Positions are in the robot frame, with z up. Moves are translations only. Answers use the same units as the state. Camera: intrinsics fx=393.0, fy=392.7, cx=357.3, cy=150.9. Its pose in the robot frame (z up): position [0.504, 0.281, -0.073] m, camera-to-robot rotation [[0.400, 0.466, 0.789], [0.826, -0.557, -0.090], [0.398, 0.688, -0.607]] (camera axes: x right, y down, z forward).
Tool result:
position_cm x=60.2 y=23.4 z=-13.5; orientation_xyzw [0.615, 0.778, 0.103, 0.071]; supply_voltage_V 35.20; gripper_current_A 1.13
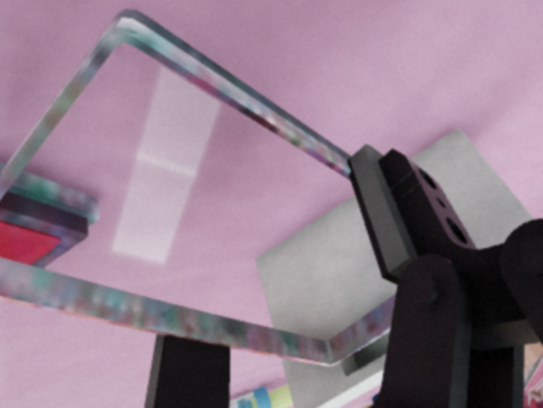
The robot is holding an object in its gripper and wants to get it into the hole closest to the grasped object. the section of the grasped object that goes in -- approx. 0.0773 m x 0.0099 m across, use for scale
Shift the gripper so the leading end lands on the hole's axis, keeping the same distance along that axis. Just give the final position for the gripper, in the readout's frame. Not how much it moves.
x=60.2 y=23.6 z=-13.2
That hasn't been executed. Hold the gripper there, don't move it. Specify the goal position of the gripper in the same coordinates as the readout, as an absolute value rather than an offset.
x=60.2 y=23.4 z=-13.5
